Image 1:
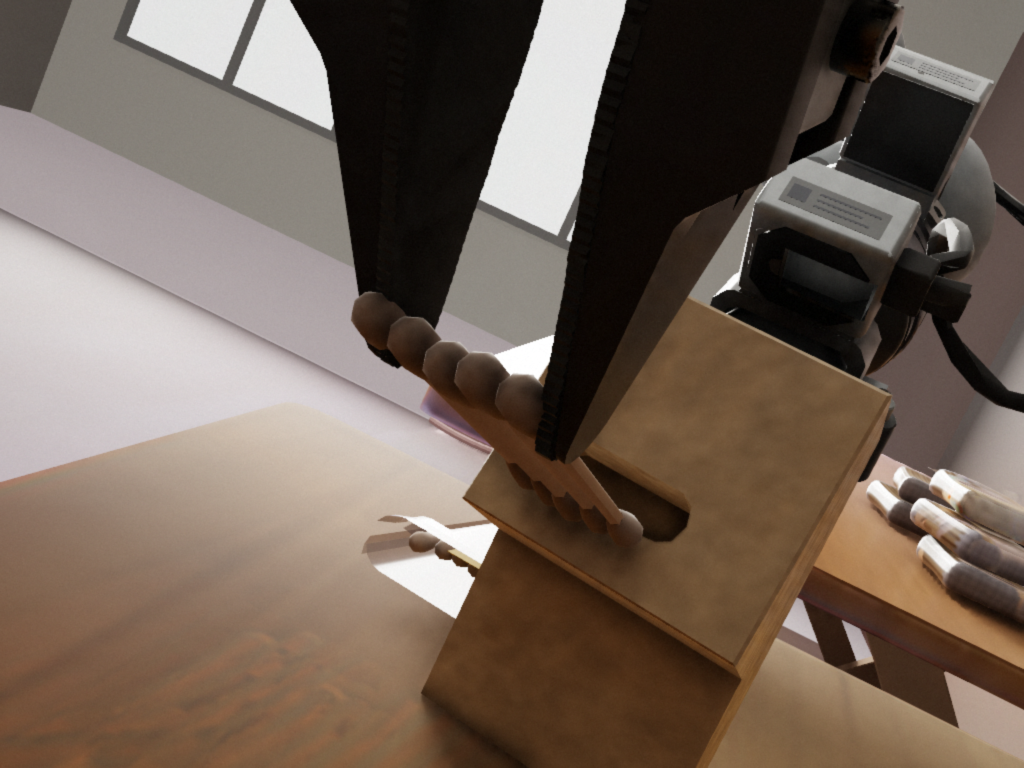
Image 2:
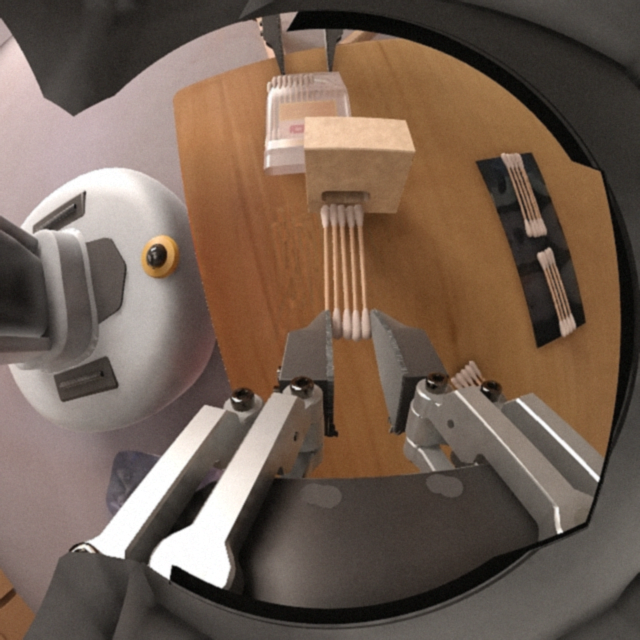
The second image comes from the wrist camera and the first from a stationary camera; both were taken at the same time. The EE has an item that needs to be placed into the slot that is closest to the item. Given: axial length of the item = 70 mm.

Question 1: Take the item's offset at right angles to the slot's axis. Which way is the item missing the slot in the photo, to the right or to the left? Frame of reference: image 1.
It's missing it to the left.
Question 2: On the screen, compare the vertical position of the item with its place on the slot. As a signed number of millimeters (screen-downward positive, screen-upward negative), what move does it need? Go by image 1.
-3.5 mm
